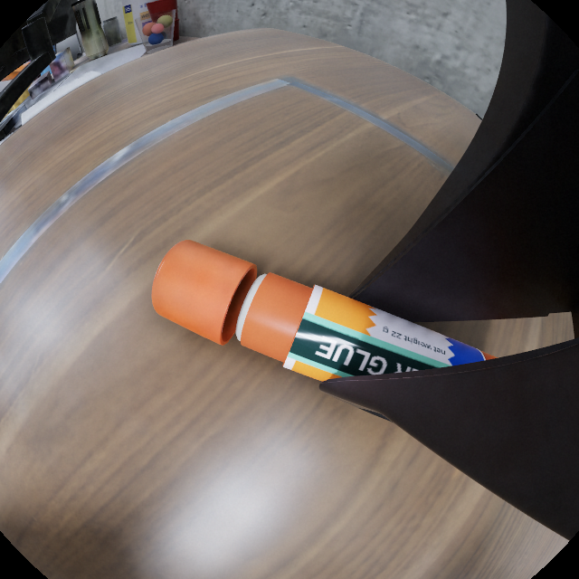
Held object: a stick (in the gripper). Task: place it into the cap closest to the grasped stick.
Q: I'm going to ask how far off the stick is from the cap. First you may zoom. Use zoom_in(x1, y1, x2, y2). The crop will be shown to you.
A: zoom_in(170, 170, 450, 450)
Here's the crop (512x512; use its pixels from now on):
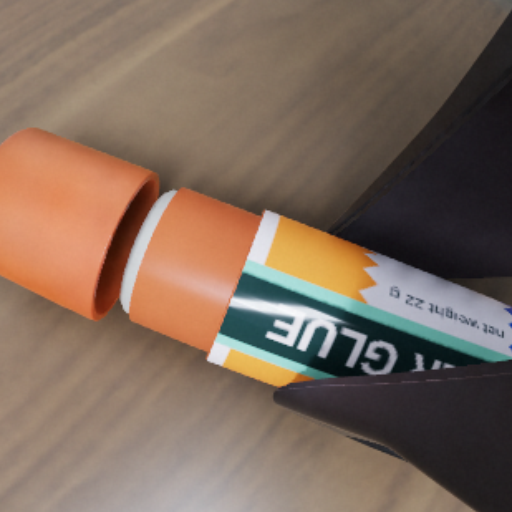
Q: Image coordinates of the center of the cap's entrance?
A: (127, 247)
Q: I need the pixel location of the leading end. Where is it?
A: (146, 249)
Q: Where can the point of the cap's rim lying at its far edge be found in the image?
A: (139, 252)
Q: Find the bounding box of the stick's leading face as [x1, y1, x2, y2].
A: [117, 187, 171, 309]
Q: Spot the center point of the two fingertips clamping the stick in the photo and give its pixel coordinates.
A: (309, 328)
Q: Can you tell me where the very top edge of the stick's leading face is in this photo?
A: (170, 189)
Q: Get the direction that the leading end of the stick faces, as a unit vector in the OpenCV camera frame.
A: [-0.93, -0.36, 0.08]
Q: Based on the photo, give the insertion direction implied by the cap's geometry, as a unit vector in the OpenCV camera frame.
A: [-0.93, -0.37, 0.05]
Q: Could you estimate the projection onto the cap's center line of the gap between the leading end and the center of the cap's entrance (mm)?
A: 2.7 mm
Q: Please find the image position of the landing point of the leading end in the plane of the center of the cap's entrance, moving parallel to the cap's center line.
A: (131, 243)
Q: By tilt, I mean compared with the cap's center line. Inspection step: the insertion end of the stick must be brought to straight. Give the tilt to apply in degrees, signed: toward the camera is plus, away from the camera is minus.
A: 2°
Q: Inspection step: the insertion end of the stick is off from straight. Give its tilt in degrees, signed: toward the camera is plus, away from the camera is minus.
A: -2°
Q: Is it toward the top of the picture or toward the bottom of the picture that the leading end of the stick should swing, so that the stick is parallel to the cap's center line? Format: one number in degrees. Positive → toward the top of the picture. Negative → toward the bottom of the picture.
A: 0
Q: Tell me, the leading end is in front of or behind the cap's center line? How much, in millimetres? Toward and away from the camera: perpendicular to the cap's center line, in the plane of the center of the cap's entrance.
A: Behind, 1.8 mm
